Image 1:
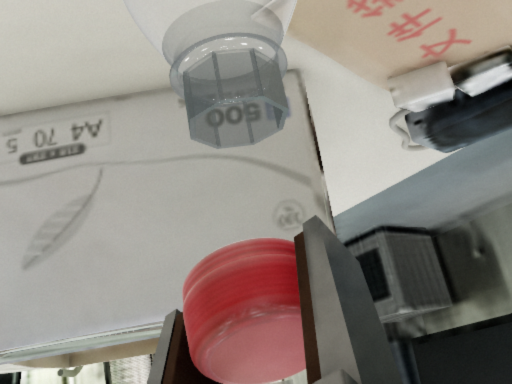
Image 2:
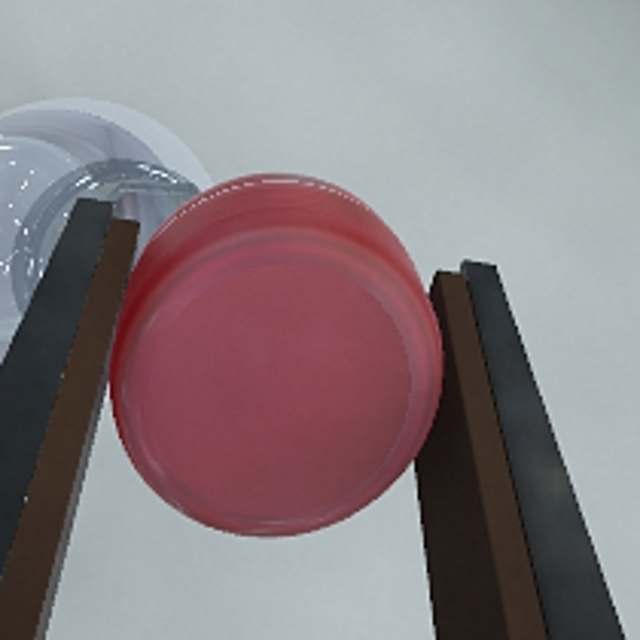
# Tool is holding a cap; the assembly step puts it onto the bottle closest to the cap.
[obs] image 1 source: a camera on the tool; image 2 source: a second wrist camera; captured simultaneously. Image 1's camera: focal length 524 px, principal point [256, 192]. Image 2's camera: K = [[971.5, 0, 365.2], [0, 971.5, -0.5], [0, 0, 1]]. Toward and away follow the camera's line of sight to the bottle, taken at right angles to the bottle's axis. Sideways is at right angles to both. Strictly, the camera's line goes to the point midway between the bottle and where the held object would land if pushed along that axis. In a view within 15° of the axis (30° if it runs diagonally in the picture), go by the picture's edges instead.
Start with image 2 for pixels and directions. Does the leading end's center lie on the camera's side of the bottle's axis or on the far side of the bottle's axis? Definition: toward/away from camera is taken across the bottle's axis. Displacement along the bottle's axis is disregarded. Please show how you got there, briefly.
Image 2: leading end at [272, 313], bottle at [154, 269]
Image 1: leading end at [251, 282], bottle at [238, 124]
Let g be the gap along the axis, d the offset away from image 2's camera, and s the offset downward in image 2
s ≈ 1.6 mm
In image 2 it looks 13.8 mm out along the axis: 0.25 g + 0.97 d - 0.02 s = 13.8
In image 1 it looks 36.1 mm out along the axis: 0.88 g + 0.18 d - 0.45 s = 36.1
Solving: g = 41.1 mm, d = 3.7 mm
So: far side
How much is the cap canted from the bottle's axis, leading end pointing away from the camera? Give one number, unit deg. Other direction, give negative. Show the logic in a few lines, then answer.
Leading end at [272, 313]
10 mm back along its center line: [276, 352]
If it were straight, that would be at [307, 322]
The difference has a component of 19.3 px towards the camera
At about 9.16 px/mm, that's 19.3 / 9.16 = 2.1 mm
Its tail end leans asin(2.1 / 10) = 12° that way, so its leading end points away from the camera
So: +12
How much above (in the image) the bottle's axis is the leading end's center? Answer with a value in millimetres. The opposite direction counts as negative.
-1.6
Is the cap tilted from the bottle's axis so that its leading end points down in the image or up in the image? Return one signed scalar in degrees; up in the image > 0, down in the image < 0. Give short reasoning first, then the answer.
Leading end at [272, 313]
10 mm back along its center line: [276, 352]
If it were straight, that would be at [307, 322]
The difference has a component of 36.6 px down in the image
At about 10.55 px/mm, that's 36.6 / 10.55 = 3.5 mm
Its tail end leans asin(3.5 / 10) = 20° that way, so its leading end points up in the image
So: +20
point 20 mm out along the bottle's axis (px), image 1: [251, 195]
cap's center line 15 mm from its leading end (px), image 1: [264, 340]
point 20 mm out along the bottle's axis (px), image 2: [192, 278]
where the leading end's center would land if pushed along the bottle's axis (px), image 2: [173, 285]
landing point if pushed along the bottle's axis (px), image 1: [223, 127]
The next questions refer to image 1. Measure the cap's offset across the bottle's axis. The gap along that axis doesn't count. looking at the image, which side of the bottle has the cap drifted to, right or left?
left
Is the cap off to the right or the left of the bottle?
It's off to the left.
